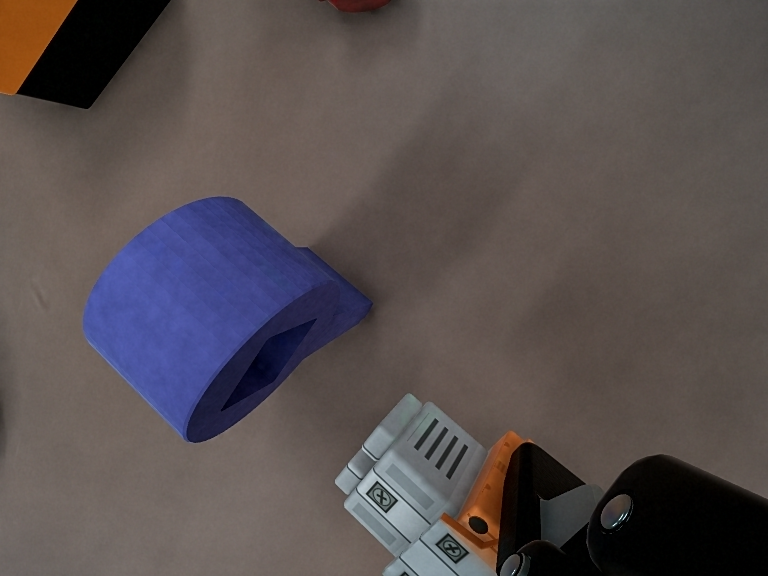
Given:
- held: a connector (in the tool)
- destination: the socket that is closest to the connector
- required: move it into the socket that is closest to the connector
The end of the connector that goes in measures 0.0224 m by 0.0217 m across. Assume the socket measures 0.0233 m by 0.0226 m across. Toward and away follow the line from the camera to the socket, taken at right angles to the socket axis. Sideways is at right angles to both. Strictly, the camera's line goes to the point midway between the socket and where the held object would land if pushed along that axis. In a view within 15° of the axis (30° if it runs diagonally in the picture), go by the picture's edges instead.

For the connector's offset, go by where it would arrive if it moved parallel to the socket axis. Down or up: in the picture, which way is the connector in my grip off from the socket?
up
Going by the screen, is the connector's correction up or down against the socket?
The correction is down on the screen.
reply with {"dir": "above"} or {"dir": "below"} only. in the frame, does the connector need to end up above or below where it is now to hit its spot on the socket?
{"dir": "below"}
